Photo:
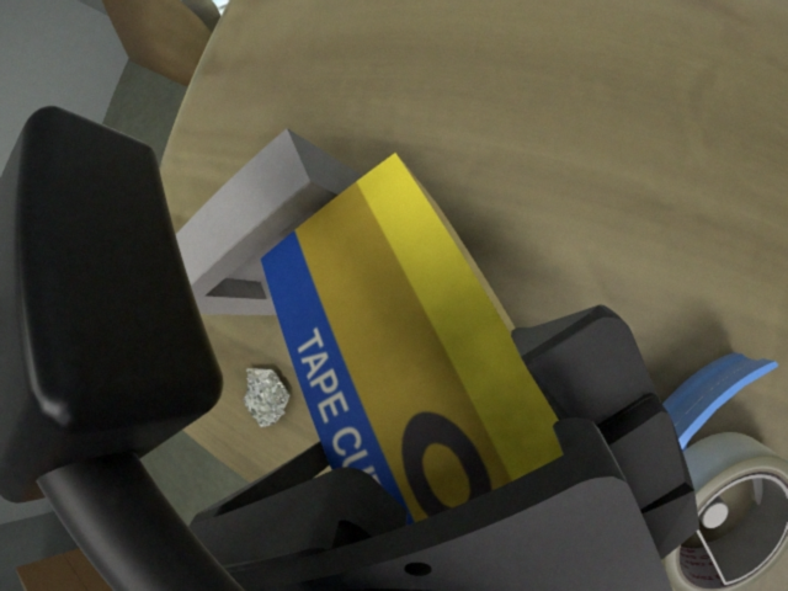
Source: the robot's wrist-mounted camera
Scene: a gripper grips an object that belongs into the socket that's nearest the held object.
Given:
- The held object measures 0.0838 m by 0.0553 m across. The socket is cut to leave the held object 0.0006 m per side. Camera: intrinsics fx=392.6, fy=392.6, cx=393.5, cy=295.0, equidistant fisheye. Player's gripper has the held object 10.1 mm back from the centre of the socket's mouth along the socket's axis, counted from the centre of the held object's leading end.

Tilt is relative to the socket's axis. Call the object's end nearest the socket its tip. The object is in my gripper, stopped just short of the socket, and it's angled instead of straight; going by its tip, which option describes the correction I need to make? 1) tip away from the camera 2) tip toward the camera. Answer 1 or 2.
2
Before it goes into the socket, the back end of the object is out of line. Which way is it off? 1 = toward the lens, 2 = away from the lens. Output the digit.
1
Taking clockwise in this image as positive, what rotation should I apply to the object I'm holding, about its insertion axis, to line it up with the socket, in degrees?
-3°
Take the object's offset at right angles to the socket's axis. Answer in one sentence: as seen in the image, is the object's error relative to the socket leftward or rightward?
Its error is rightward.
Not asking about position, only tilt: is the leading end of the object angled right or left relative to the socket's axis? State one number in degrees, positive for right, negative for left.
1
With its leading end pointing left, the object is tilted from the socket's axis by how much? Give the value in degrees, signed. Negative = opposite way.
-1
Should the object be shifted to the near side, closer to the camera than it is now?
No
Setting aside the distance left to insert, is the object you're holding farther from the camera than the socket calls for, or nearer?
Nearer
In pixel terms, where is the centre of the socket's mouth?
(283, 263)
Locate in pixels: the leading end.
(353, 230)
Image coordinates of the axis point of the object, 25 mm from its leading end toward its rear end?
(371, 267)
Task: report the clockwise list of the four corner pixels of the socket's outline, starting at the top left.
(204, 296), (308, 210), (363, 232), (267, 299)
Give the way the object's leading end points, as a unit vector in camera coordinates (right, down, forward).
[-0.40, -0.81, 0.44]
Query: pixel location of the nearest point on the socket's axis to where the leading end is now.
(289, 278)
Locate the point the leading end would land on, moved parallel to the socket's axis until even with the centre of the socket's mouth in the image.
(346, 214)
